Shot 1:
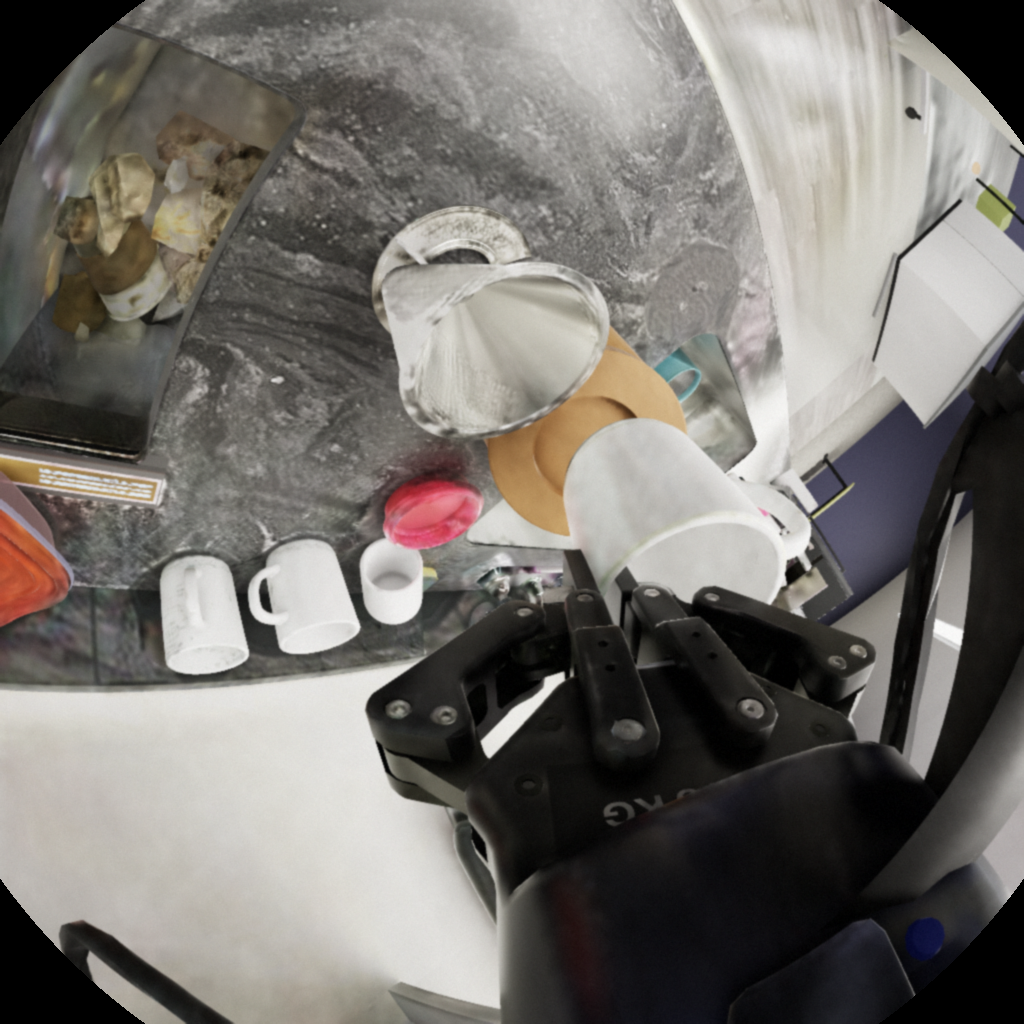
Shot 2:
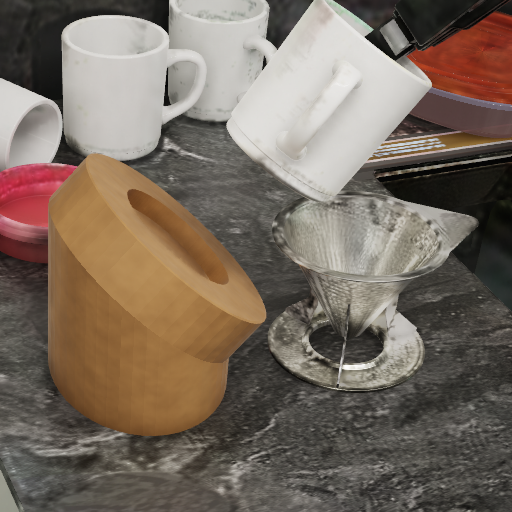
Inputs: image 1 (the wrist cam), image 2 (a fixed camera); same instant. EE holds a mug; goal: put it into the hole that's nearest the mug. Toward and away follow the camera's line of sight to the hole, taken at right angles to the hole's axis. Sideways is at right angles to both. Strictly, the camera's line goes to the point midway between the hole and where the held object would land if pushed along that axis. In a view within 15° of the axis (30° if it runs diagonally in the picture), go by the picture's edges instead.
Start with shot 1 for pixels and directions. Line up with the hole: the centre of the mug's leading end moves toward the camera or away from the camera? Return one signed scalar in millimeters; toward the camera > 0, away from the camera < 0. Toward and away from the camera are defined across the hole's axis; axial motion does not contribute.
-7

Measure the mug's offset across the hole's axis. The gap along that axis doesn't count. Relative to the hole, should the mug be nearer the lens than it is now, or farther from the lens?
Farther

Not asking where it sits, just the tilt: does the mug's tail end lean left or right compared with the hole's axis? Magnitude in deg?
Right, 1 deg

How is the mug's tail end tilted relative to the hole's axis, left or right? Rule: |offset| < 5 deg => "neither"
neither

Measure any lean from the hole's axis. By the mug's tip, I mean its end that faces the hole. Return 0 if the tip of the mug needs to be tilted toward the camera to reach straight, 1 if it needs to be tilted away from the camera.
1

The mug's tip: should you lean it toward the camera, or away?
away
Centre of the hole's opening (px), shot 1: [590, 451]
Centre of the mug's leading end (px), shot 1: [631, 479]
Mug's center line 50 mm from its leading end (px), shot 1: [661, 538]
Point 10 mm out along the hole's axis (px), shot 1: [593, 457]
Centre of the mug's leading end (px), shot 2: [276, 163]
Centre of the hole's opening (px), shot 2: [178, 236]
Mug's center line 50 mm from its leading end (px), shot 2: [330, 94]
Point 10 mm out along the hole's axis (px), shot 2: [190, 224]
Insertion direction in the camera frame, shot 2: [-0.68, 0.71, 0.21]
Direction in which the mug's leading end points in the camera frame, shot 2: [-0.61, 0.76, 0.25]
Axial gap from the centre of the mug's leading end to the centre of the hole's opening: 73 mm
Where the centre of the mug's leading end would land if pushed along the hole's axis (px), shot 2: [190, 254]
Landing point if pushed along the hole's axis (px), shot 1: [606, 433]

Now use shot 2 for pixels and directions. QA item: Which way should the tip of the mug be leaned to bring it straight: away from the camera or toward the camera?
The tip should be leaned 2° toward the camera.
